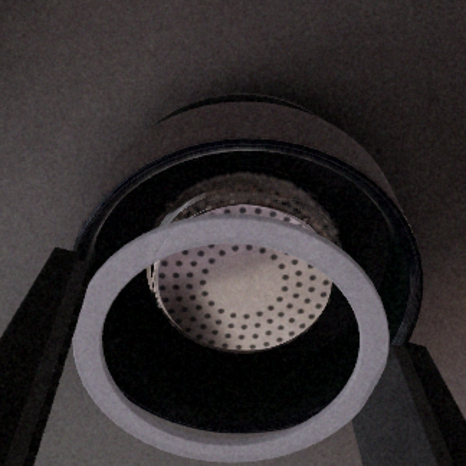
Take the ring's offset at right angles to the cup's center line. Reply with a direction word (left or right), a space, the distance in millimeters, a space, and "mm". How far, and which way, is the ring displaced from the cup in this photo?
left 3 mm
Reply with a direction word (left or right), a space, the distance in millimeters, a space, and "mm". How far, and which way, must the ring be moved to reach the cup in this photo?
right 3 mm
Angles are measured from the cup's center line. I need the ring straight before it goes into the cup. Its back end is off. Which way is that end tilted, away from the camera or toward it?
Away from the camera.
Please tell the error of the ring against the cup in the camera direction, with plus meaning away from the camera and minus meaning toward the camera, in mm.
+6 mm
